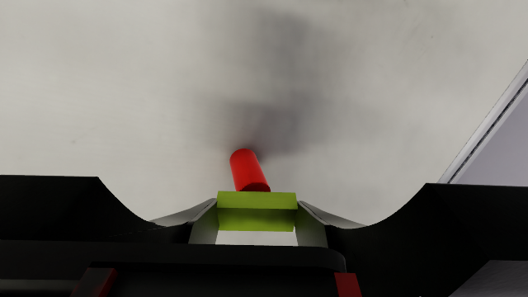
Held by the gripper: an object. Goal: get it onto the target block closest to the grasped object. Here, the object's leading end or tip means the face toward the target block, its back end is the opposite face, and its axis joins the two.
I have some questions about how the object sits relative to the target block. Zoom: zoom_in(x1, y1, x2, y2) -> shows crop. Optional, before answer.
zoom_in(200, 120, 340, 260)
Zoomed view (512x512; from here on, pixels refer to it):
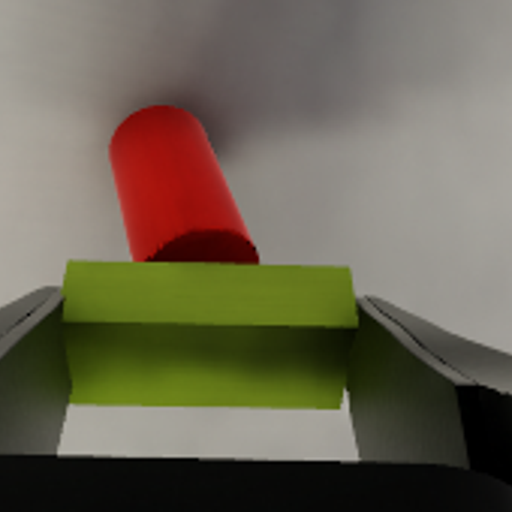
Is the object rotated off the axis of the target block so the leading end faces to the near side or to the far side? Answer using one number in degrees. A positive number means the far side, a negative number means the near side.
-8
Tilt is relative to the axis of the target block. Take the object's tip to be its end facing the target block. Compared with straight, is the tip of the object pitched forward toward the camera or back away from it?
The tip is pitched forward toward the camera.
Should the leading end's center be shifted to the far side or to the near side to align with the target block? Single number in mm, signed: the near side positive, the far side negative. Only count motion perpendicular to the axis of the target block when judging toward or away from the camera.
0
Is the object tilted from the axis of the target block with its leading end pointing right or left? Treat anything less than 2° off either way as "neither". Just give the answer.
Right
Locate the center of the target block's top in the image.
(200, 278)
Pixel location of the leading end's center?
(208, 307)
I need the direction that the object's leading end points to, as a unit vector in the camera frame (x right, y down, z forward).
[-0.01, -0.63, 0.78]
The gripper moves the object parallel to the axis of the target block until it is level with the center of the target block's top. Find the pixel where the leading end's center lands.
(199, 278)
